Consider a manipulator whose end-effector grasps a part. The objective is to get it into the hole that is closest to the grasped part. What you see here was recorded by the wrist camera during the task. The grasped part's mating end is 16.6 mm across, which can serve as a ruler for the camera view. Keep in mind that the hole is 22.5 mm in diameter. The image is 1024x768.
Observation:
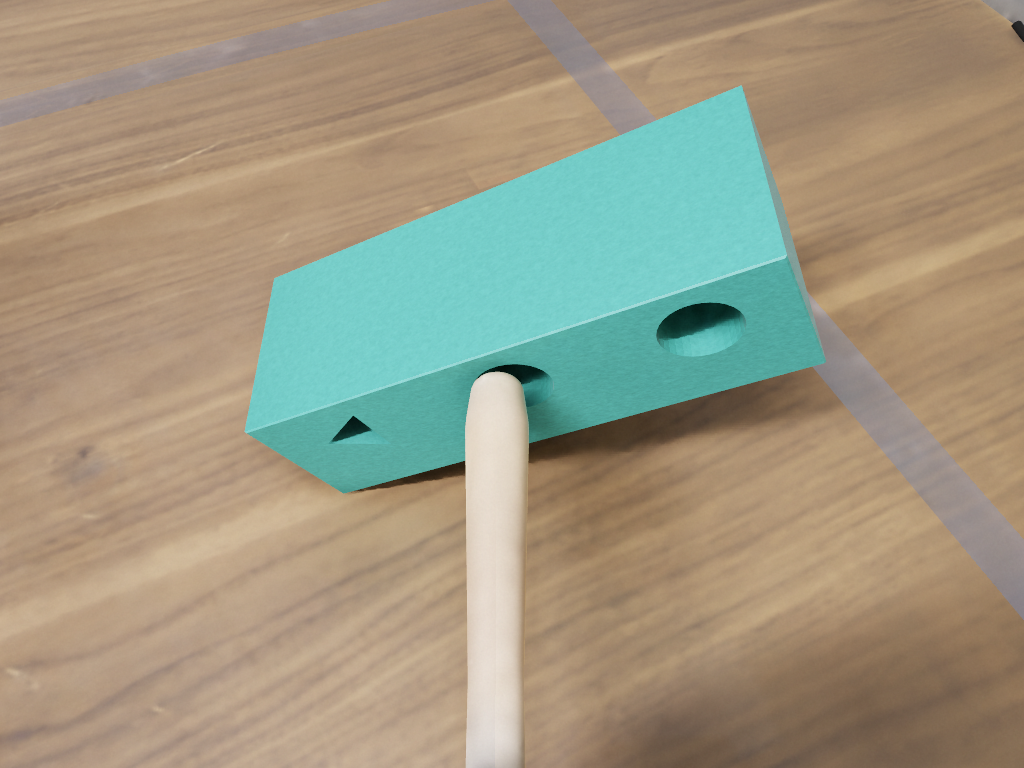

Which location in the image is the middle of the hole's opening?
x=513, y=387

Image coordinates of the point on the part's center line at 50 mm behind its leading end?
x=496, y=551

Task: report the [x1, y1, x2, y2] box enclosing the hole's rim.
[473, 364, 554, 408]

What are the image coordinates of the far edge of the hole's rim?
x=513, y=408

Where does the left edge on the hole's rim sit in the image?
x=473, y=387

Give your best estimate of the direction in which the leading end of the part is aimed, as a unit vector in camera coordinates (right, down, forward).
[-0.01, -0.80, 0.60]

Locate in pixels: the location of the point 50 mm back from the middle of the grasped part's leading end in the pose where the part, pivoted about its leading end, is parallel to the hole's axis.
x=498, y=556

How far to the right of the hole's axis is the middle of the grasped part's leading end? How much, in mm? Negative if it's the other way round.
-4.6

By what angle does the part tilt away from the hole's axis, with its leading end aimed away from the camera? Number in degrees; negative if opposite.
+3

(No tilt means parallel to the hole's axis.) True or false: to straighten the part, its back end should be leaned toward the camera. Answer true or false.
false

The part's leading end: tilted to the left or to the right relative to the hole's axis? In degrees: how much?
0°

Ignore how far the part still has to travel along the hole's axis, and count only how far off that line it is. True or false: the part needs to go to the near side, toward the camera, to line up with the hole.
False

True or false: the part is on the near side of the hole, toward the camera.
True
